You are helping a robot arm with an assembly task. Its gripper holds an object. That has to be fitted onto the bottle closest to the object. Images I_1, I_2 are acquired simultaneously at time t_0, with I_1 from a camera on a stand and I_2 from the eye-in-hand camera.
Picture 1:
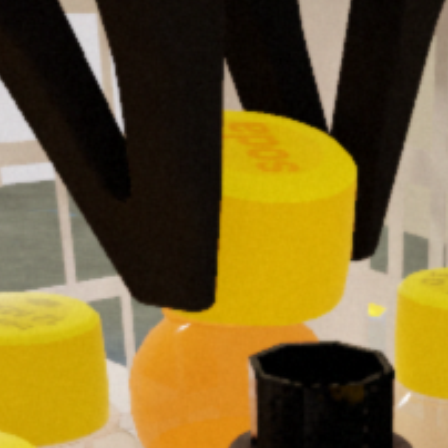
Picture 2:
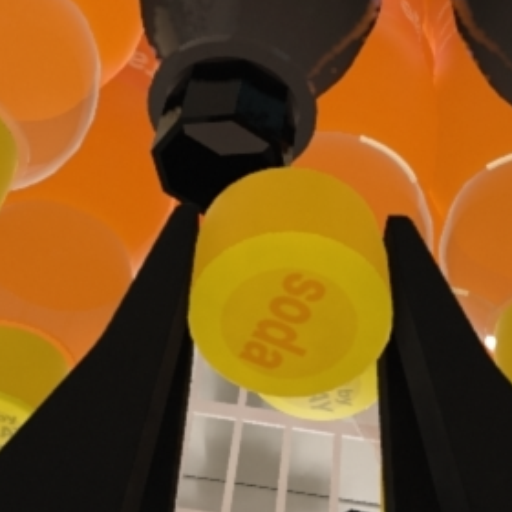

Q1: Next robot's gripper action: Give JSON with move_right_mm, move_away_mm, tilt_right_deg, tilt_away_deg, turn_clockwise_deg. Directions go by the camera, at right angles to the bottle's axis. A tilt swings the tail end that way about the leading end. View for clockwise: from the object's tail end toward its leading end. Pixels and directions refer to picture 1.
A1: {"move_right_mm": 10.4, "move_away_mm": 7.6, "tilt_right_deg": -5, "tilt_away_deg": 12, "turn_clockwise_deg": 0}
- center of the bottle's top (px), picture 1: (320, 362)
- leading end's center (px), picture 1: (248, 277)
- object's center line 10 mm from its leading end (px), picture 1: (251, 211)
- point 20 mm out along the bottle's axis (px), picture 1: (319, 232)
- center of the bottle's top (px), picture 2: (219, 168)
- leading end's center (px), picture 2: (289, 247)
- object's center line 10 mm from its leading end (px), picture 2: (289, 286)
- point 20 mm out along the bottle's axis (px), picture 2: (200, 255)
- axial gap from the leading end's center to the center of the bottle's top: 15.2 mm
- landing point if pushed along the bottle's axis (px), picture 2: (297, 181)
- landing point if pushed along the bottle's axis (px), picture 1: (251, 378)
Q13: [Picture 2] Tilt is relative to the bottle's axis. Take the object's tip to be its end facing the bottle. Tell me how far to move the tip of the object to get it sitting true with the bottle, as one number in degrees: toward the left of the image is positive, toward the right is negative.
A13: -3°
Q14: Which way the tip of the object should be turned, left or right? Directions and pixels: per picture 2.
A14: It should be turned to the right.
